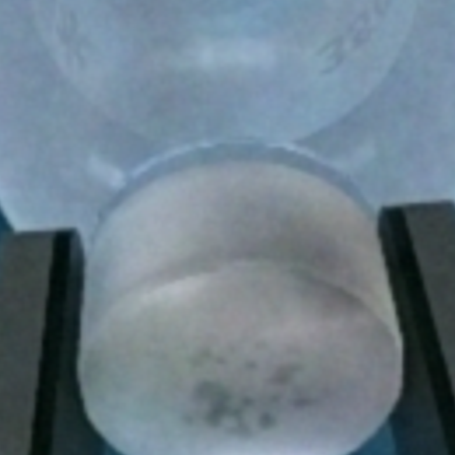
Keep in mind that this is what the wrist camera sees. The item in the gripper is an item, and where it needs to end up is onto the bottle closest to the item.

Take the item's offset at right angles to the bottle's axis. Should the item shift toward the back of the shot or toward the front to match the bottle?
Toward the back
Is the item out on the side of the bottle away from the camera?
No
